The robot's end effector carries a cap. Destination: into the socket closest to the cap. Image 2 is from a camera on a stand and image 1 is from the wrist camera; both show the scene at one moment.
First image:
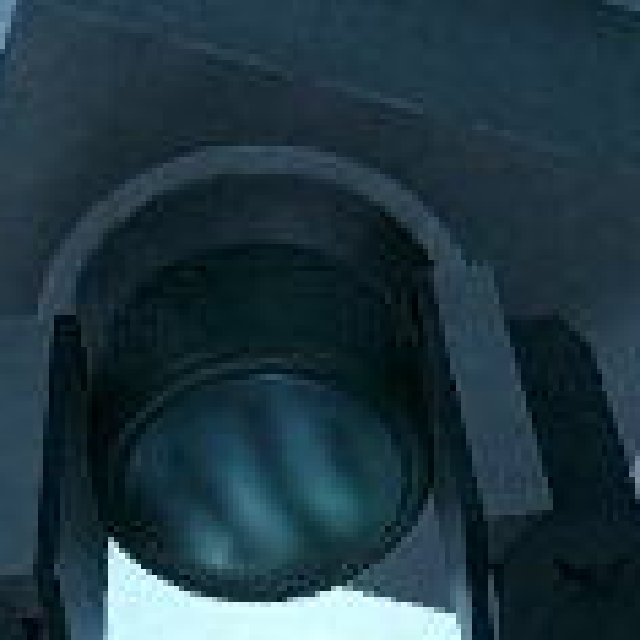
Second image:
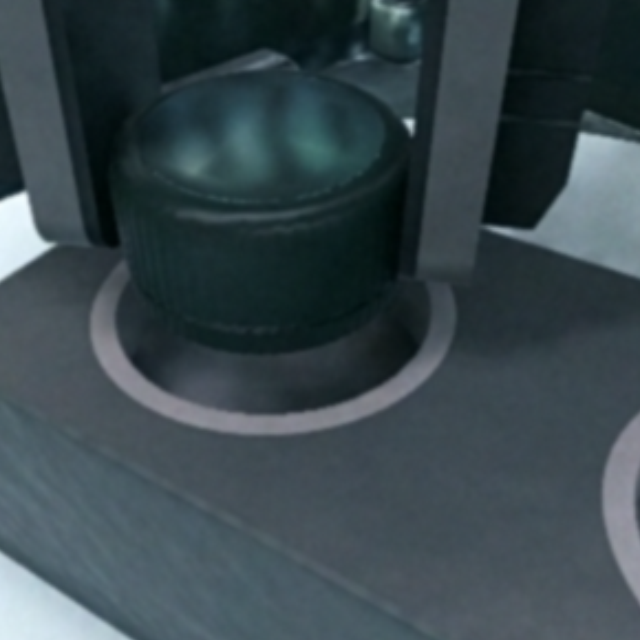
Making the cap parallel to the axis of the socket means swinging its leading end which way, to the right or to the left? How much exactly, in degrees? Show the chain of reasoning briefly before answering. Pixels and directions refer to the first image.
Leading end at (255, 370)
10 mm back along its center line: (261, 443)
If it were straight, that would be at (258, 438)
The difference has a component of 2.6 px to the right
At about 11.8 px/mm, that's 2.6 / 11.8 = 0.2 mm
Its tail end leans asin(0.2 / 10) = 1° that way, so its leading end points to the left
So: right, 1°
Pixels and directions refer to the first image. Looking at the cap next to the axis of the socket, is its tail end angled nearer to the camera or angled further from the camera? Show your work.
If it were straight, the cap would be seen about 35° from end-on
It's seen about 38° from end-on
Its tail end leans 38 - 35 = 3° further from the camera, so its leading end points nearer to the camera
So: further
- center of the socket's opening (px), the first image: (259, 335)
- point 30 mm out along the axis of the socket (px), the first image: (268, 546)
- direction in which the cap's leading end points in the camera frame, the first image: [-0.09, -0.59, 0.80]
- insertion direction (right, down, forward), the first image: [-0.06, -0.55, 0.83]
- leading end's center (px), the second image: (267, 262)
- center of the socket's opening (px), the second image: (273, 303)
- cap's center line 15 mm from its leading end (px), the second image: (261, 138)
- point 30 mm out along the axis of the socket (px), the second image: (260, 35)
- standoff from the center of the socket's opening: 5.4 mm
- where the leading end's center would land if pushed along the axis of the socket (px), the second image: (269, 302)
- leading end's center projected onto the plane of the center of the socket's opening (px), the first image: (254, 336)
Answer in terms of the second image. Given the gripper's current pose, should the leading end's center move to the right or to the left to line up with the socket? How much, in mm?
right, 0.4 mm
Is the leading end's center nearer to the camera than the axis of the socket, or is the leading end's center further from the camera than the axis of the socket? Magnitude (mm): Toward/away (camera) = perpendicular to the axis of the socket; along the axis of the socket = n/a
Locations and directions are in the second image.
further, 0.1 mm
